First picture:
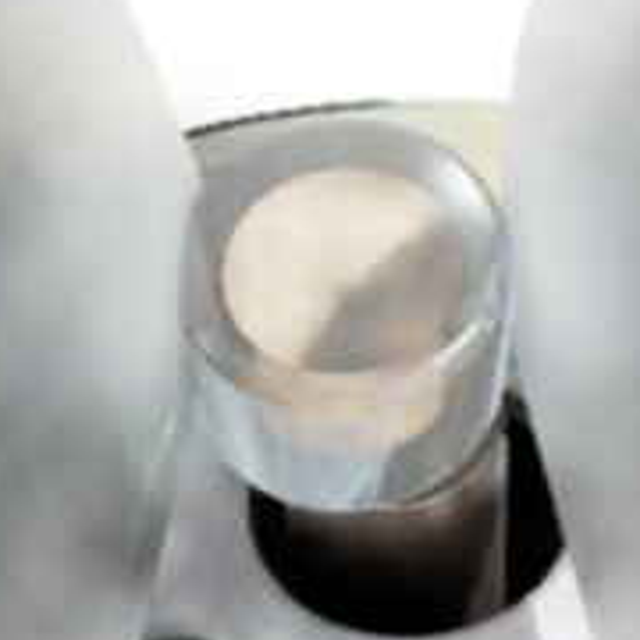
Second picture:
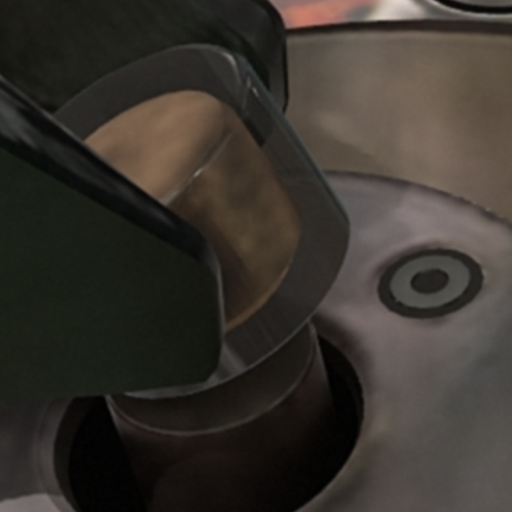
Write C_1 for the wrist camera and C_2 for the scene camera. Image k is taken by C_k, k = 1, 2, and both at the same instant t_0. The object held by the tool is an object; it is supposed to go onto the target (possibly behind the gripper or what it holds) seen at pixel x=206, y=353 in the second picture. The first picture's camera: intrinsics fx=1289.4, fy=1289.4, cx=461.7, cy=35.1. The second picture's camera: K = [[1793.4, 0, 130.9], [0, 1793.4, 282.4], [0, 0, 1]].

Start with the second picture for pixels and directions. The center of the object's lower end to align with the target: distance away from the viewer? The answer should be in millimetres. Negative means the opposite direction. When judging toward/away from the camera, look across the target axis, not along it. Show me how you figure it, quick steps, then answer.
The second picture: leading end at (221, 289), target at (206, 353)
The first picture: leading end at (351, 363), target at (392, 416)
Let g be the gap along the axis, d the offset away from the second picture's camera, and s the offset to the right in the second picture
s ≈ 2.7 mm
In the second picture it looks 4.7 mm out along the axis: 0.75 g + 0.66 d - 0.01 s = 4.7
In the first picture it looks -3.1 mm across the axis (right is positive): -0.94 d - 0.33 s = -3.1
Solving: g = 4.2 mm, d = 2.4 mm
Answer: -2.4
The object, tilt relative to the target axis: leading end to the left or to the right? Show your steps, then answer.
Leading end at (221, 289)
10 mm back along its center line: (158, 205)
If it were straight, that would be at (193, 196)
The difference has a component of 36.3 px to the left
At about 12.53 px/mm, that's 36.3 / 12.53 = 2.9 mm
Its upper end leans asin(2.9 / 10) = 17° that way, so its leading end points to the right
Answer: right
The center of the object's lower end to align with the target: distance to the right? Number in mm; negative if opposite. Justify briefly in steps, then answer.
Leading end at (221, 289), target at (206, 353)
Gap along the axis ≈ 4.3 mm
Pushed straight on, it lands at (232, 327)
Its miss has a component of 32.5 px to the right
Scale that way ≈ 11.91 px/mm
Offset = 32.5 / 11.91 = 2.7 mm
Answer: -2.7
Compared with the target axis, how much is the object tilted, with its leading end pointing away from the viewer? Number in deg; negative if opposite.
-5
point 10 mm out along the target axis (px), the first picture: (387, 322)
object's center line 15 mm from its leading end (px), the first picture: (343, 260)
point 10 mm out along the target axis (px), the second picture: (178, 263)
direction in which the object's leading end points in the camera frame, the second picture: [0.53, 0.68, 0.51]
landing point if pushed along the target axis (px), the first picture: (353, 402)
